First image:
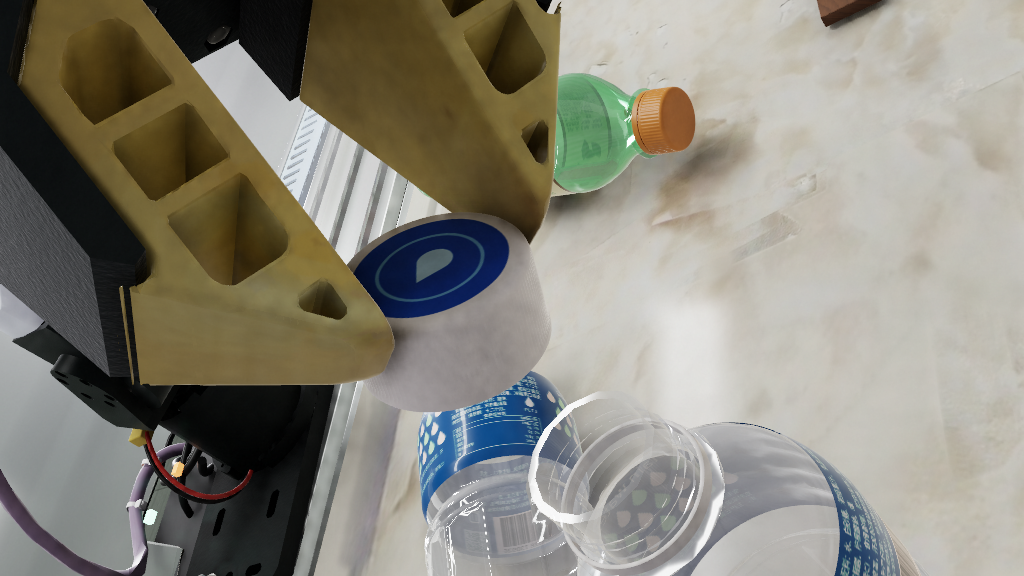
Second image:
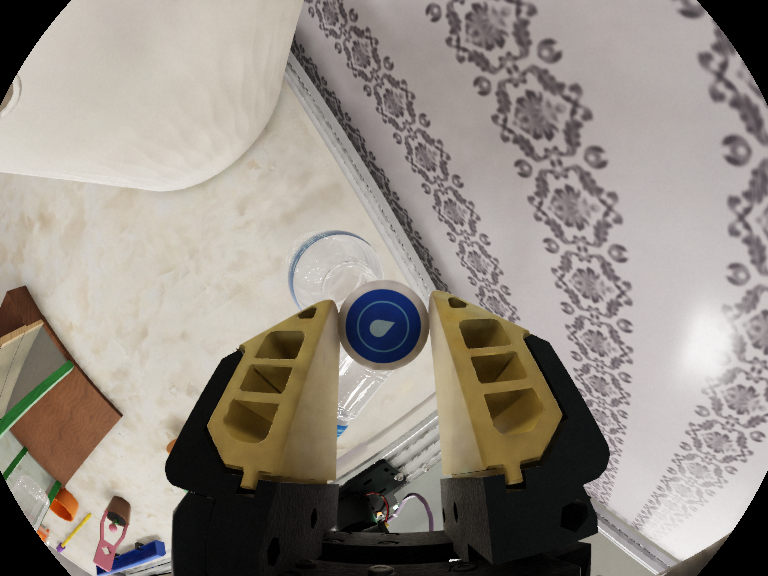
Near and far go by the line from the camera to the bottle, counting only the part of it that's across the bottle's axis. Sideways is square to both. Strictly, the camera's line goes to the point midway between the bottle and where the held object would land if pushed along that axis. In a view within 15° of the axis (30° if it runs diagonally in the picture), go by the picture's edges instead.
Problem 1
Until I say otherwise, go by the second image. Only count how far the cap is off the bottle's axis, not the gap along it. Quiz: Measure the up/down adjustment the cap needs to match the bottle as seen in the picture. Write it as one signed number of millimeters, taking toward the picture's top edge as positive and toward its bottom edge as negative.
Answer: +2 mm
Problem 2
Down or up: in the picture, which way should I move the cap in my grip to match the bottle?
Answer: up
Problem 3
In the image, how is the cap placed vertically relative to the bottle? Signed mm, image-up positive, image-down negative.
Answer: -2 mm
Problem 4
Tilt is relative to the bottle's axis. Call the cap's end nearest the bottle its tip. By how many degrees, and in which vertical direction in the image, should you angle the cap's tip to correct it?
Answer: 10° up
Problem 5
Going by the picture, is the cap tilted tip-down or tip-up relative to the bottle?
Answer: tip-down
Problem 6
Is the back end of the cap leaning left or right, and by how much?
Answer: Left, 22°
